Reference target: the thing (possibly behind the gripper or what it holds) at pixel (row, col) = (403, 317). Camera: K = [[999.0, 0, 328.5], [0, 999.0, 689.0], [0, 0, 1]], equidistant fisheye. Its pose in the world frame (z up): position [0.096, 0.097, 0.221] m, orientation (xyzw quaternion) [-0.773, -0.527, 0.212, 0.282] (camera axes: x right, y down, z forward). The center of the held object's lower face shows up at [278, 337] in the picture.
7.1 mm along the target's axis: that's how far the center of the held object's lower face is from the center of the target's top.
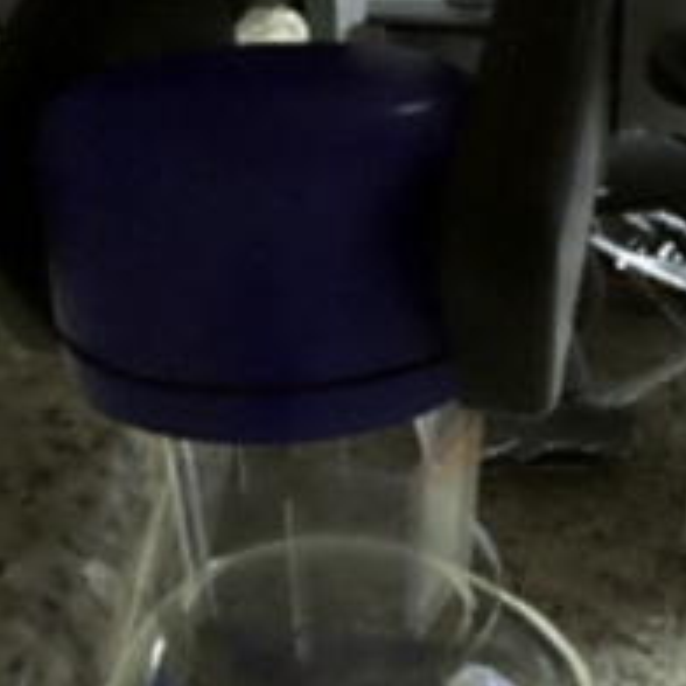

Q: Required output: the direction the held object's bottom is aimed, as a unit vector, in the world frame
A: [0.05, -0.03, -1.00]

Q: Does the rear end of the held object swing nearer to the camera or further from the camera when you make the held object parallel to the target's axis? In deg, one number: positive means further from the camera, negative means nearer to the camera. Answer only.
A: -3

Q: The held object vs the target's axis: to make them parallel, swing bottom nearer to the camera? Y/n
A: no

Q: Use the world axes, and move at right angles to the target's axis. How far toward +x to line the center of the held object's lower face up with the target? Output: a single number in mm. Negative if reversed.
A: -1.0

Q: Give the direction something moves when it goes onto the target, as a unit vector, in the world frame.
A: [0.00, 0.00, -1.00]

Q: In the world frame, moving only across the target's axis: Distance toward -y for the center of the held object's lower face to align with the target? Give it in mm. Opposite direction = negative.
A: -3.0

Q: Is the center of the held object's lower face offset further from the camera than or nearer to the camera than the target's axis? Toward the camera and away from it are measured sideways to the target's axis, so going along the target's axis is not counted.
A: nearer

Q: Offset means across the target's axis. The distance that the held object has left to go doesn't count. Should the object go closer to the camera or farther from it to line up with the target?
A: Farther

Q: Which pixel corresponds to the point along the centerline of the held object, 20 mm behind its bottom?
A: [265, 67]

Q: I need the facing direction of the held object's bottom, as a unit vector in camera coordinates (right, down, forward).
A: [0.02, 0.70, 0.71]

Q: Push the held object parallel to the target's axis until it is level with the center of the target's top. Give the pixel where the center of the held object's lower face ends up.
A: [284, 418]

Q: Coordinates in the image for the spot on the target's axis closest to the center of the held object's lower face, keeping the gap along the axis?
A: [313, 323]

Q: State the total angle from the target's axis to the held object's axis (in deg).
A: 3°
